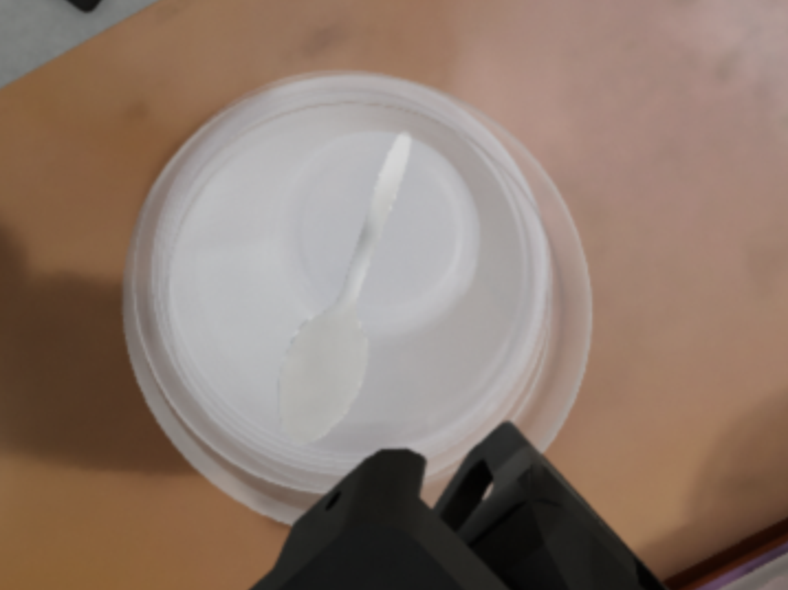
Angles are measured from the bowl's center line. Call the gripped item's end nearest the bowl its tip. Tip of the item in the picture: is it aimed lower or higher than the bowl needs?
higher

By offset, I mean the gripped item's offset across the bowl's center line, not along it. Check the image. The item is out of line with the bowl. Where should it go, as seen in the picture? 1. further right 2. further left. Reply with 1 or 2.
2

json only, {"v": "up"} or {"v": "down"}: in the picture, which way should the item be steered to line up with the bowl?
{"v": "up"}

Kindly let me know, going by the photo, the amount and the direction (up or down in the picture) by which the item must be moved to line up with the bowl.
Up, 2.9 mm

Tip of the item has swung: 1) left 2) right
2

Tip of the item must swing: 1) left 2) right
1

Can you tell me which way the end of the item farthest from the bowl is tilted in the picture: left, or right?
Left
